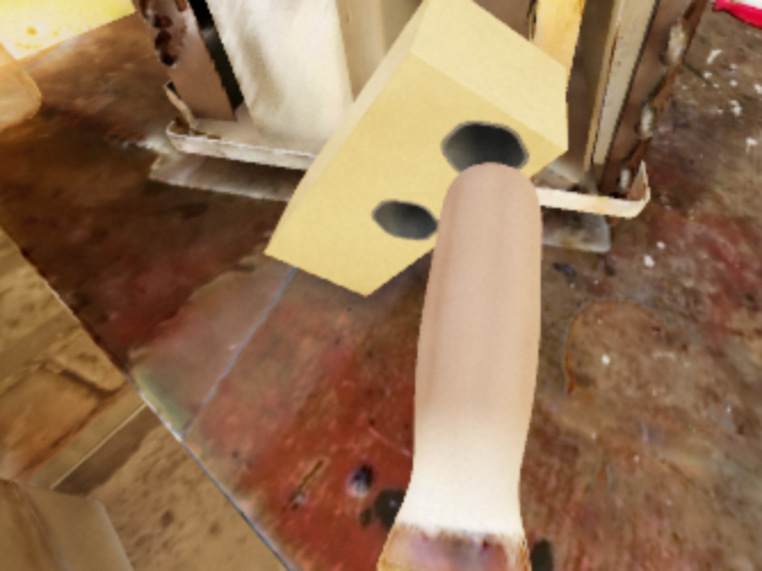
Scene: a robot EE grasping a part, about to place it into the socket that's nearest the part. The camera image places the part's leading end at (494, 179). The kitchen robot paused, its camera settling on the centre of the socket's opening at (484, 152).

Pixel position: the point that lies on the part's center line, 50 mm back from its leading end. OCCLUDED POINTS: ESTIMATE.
(480, 330)

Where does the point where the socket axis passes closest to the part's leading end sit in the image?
(475, 211)

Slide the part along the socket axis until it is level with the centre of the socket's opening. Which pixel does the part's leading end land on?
(501, 118)

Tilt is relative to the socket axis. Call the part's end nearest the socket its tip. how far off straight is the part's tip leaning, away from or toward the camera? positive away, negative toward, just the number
-6°

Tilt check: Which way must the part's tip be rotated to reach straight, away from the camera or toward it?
The tip must be rotated 6° away from the camera.

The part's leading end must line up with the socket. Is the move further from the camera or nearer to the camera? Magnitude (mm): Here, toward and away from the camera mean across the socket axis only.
further, 20 mm

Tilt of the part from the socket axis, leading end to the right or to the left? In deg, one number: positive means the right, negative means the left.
-1

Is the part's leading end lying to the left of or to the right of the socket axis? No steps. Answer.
right

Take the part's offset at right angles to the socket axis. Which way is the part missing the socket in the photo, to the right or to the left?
It's missing it to the right.

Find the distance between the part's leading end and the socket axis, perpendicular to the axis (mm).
21 mm
